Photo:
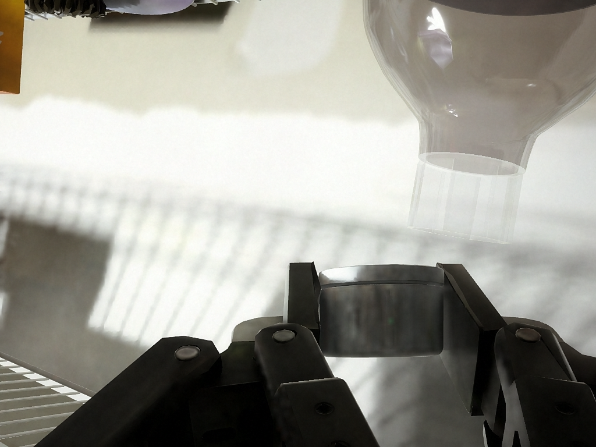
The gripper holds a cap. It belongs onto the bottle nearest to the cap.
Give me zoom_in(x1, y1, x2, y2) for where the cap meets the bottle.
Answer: zoom_in(220, 70, 570, 420)
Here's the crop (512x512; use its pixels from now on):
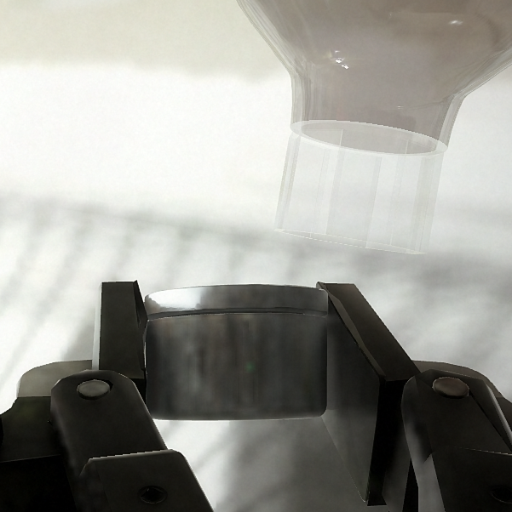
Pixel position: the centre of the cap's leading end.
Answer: [234, 294]
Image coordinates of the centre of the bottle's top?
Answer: [346, 242]
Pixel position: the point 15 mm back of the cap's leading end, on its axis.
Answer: [237, 383]
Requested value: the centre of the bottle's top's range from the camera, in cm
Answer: 16.2 cm
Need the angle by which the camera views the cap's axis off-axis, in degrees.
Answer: 84
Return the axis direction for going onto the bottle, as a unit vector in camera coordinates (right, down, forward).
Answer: [0.18, -0.98, 0.03]
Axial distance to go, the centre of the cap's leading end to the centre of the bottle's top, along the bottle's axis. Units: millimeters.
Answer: 12.3 mm
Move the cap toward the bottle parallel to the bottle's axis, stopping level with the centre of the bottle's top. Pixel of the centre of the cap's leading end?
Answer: [247, 223]
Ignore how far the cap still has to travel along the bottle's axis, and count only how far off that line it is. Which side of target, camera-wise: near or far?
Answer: Near.
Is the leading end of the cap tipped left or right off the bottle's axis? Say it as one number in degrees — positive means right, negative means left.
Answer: -13
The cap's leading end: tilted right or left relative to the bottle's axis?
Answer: left
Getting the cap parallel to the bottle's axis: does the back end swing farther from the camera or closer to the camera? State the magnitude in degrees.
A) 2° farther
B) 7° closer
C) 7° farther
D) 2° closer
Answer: C
